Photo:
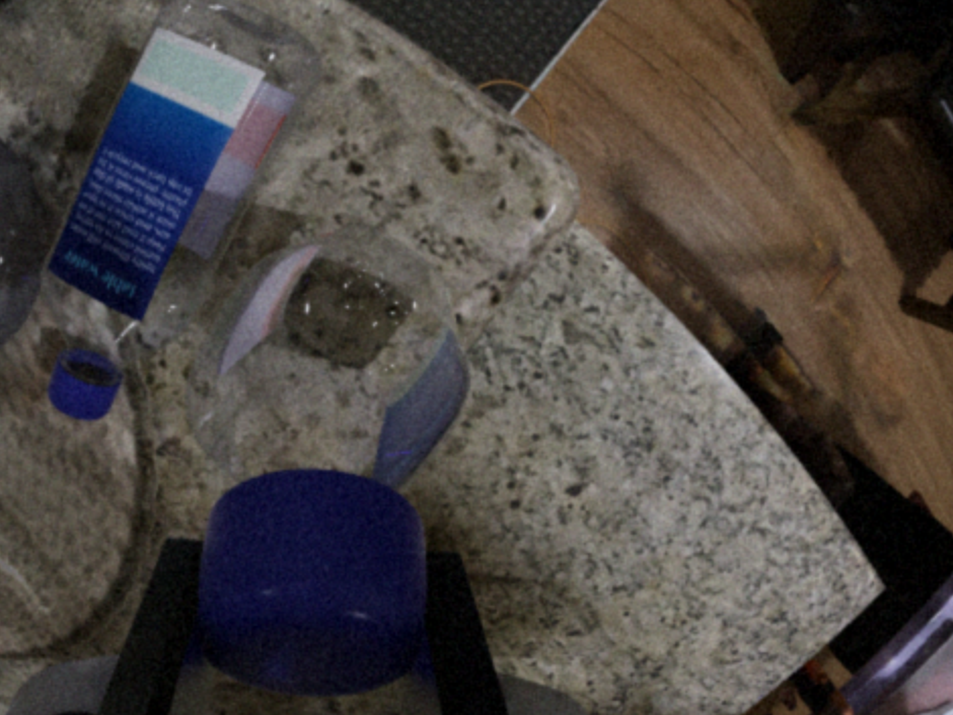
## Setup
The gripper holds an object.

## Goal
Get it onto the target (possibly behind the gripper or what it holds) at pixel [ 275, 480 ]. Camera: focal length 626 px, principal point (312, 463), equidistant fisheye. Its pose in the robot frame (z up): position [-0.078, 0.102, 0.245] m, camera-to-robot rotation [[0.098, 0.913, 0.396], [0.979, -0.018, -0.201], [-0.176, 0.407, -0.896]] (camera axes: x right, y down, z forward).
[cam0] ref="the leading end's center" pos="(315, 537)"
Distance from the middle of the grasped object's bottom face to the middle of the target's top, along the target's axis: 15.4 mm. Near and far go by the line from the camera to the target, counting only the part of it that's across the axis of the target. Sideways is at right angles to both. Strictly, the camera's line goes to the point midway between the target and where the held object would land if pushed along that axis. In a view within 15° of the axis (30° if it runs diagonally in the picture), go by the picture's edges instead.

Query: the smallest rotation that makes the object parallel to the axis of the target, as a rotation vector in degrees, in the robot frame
[4, -25, 0]
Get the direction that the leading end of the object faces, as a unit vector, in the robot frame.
[-0.42, -0.07, -0.90]
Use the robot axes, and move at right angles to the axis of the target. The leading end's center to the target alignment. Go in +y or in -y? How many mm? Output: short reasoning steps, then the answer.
Move right ≈ -9.2 mm, along [0.45, 0.89, 0.00]
Move away from the camera ≈ 2.5 mm, along [0.89, -0.45, 0.00]
y: -9.2 × 0.89 + 2.5 × -0.45 = -9.3 mm
Answer: -y, 9.3 mm
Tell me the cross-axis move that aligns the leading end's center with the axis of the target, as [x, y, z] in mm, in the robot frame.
[-1.9, -9.3, 0.0]
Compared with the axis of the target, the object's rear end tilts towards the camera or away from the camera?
Away
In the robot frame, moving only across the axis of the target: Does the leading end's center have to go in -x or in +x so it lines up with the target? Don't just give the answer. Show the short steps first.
Move right ≈ -9.2 mm, along [0.45, 0.89, 0.00]
Move away from the camera ≈ 2.5 mm, along [0.89, -0.45, 0.00]
x: -9.2 × 0.45 + 2.5 × 0.89 = -1.9 mm
Answer: -x
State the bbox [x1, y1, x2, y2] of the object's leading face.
[207, 466, 423, 590]
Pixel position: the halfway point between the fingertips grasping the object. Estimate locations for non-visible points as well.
(310, 596)
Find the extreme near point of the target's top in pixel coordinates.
(302, 414)
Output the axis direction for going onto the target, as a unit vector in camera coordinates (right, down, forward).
[0.18, -0.41, 0.90]
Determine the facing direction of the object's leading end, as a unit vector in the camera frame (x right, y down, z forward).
[0.05, -0.75, 0.66]
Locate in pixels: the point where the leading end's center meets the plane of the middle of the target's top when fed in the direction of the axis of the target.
(331, 489)
